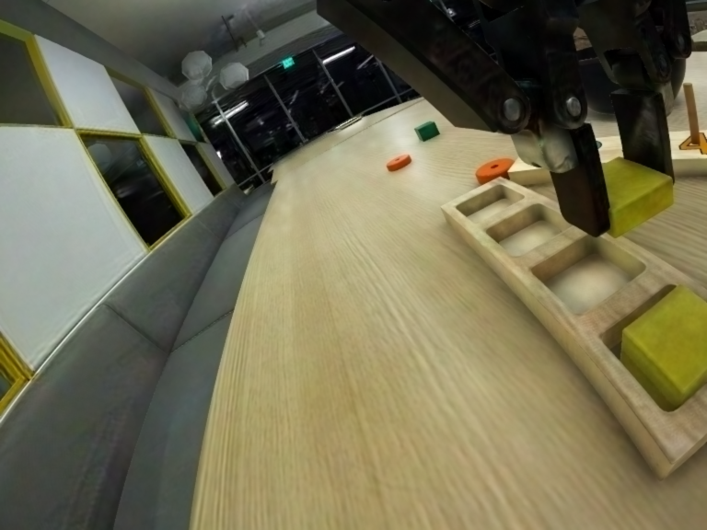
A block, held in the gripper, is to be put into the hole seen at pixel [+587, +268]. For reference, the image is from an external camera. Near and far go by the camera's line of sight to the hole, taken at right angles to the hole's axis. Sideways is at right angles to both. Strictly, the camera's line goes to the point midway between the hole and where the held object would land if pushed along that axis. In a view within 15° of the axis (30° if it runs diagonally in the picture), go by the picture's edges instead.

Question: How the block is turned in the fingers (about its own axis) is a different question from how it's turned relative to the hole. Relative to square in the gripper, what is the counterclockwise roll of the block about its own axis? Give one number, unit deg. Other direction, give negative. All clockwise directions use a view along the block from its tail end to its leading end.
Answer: -7
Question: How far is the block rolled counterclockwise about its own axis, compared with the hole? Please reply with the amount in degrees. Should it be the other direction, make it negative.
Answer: -6
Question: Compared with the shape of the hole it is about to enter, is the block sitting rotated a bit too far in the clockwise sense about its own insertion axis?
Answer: Yes
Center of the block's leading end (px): (620,205)
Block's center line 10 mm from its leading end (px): (616,181)
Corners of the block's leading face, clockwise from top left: (567,207), (623,179), (675,204), (614,240)
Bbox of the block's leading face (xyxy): [567, 179, 675, 240]
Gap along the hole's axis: 25 mm
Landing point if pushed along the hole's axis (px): (624,260)
